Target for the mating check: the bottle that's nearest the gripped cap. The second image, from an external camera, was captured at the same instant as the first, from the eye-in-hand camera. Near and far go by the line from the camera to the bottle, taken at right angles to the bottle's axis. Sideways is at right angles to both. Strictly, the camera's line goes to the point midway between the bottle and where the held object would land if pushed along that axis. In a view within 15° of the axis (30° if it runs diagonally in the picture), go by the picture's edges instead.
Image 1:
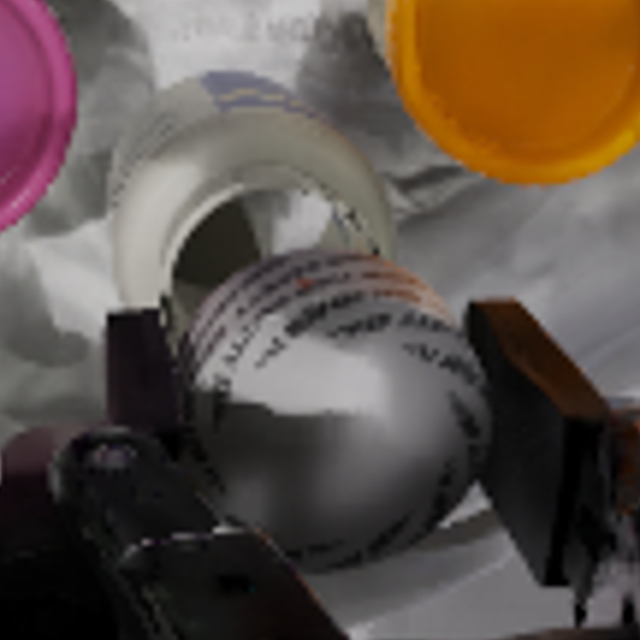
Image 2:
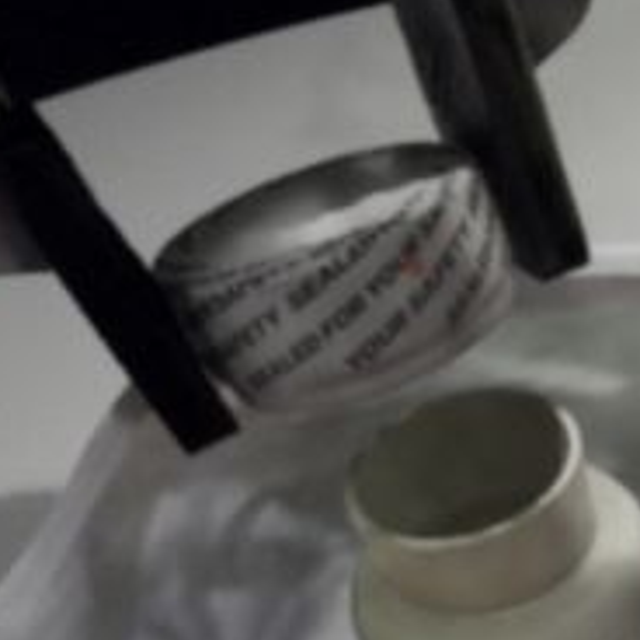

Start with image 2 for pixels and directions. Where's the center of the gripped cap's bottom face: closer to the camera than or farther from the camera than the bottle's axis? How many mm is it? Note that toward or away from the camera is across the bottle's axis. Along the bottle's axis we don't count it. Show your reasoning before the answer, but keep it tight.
Image 2: leading end at (376, 334), bottle at (461, 460)
Image 1: leading end at (312, 374), bottle at (273, 291)
Let g be the gap along the axis, d the offset away from image 2's camera, and s the offset to the right in image 2
s ≈ -4.0 mm
In image 2 it looks 18.7 mm out along the axis: 0.8 g + 0.6 d + 0.01 s = 18.7
In image 1 it looks 0.1 mm across the axis (right is positive): -0.59 d - 0.81 s = 0.1
Solving: g = 19.4 mm, d = 5.3 mm
So: Farther, 5.3 mm
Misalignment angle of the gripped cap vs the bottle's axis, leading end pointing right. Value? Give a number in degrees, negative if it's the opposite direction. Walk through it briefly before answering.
Leading end at (376, 334)
10 mm back along its center line: (341, 263)
If it were straight, that would be at (348, 266)
The difference has a component of 5.1 px left
At about 8.45 px/mm, that's 5.1 / 8.45 = 0.6 mm
Its back end leans asin(0.6 / 10) = 3° that way, so its leading end points right
So: 3
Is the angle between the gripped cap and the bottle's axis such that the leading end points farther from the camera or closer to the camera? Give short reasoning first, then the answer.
If it were straight, the gripped cap would be seen about 60° from end-on
It's seen about 69° from end-on
Its back end leans 69 - 60 = 9° farther from the camera, so its leading end points closer to the camera
So: Closer
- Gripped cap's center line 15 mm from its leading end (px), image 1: (333, 434)
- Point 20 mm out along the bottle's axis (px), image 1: (293, 333)
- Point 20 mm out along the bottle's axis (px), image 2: (413, 340)
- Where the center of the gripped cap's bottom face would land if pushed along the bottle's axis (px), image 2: (425, 449)
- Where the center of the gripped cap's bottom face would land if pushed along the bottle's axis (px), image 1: (292, 330)
